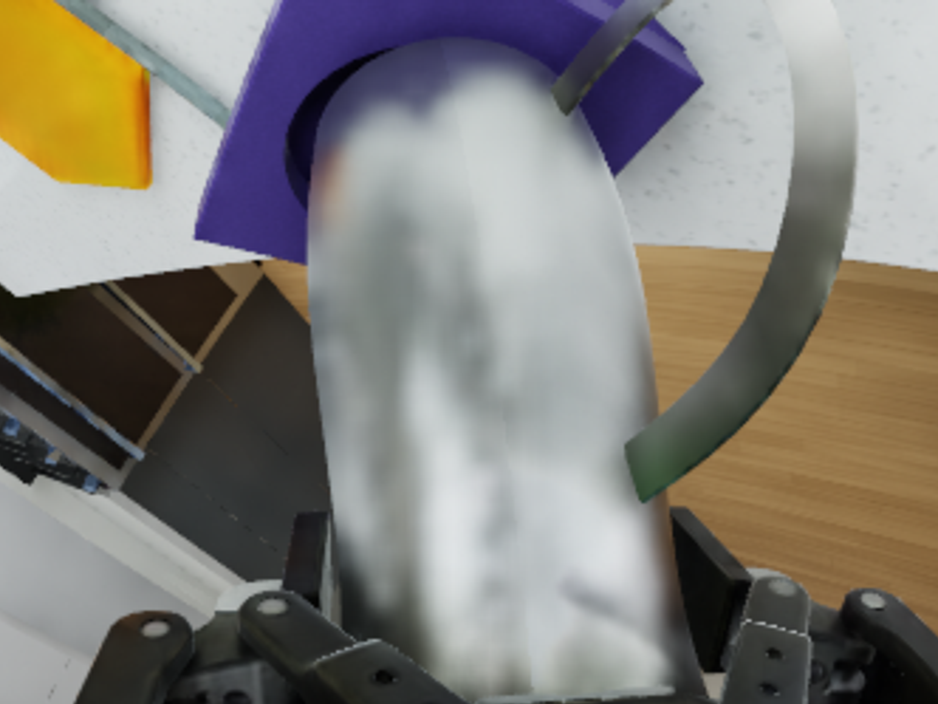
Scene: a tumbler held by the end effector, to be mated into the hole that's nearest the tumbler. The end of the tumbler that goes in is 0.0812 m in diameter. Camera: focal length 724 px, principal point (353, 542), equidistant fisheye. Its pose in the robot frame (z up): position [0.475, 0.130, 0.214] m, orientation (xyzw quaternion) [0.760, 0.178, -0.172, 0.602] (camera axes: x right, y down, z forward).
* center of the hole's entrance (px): (422, 160)
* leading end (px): (450, 144)
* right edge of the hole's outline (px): (559, 148)
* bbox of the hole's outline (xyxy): [284, 44, 557, 253]
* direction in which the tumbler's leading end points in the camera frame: [-0.02, -0.94, 0.35]
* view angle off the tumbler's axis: 39°
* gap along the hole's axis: 2 mm
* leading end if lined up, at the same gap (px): (422, 164)
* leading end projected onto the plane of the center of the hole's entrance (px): (449, 140)

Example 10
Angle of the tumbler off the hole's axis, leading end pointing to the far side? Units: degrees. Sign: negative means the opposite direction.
-1

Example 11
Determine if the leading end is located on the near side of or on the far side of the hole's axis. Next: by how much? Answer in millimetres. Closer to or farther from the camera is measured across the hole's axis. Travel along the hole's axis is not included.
near side, 7 mm

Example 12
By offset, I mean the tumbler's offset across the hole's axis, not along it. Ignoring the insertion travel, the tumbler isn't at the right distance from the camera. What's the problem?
It's too close to the camera.

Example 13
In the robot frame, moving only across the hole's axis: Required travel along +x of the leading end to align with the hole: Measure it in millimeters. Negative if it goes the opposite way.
-5

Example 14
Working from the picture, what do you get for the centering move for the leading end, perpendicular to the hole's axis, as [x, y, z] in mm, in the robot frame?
[-5.5, -8.7, 4.6]

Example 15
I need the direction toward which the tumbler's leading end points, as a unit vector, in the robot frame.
[-0.48, -0.14, -0.87]
